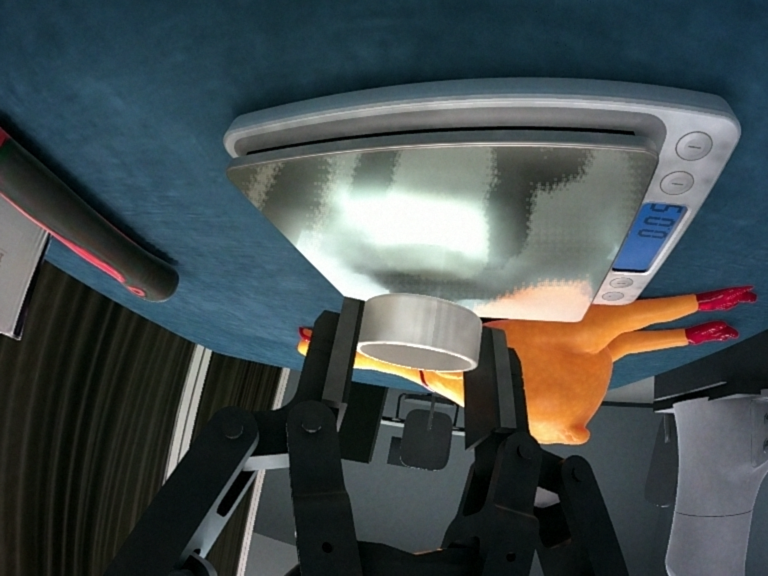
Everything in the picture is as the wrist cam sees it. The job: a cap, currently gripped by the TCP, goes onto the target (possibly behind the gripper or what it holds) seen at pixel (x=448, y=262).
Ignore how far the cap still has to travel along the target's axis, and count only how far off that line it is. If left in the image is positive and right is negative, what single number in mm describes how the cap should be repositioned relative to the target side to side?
-5.9 mm
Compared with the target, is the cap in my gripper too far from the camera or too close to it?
It's too far from the camera.
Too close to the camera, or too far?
Too far.
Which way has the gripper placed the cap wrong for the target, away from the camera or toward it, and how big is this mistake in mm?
Away from the camera, 19.7 mm.
